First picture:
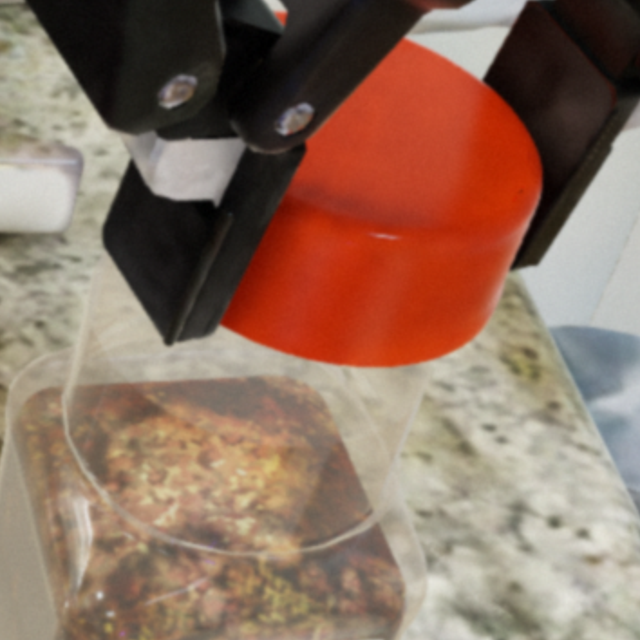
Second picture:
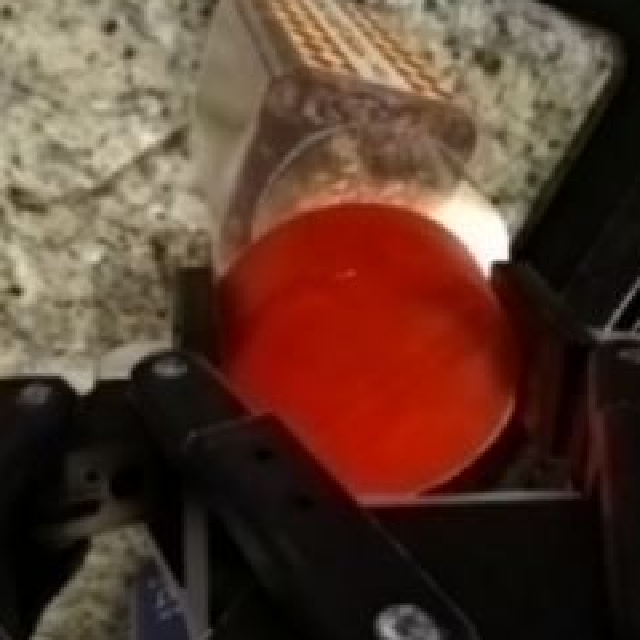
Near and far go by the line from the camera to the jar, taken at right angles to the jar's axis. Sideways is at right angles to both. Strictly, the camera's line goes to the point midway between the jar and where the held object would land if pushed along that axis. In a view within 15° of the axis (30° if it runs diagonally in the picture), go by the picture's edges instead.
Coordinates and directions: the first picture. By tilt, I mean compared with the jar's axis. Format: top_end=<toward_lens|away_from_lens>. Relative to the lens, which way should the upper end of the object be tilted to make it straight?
top_end=toward_lens
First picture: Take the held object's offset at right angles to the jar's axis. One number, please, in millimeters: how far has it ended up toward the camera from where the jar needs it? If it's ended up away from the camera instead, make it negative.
-12 mm
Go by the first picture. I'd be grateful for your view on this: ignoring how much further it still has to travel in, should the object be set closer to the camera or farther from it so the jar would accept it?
closer
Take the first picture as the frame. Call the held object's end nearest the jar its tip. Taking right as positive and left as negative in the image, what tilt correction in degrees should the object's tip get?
2.9°
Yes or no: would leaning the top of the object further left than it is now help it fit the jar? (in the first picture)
yes
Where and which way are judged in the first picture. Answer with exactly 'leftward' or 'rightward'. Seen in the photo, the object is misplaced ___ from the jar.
rightward
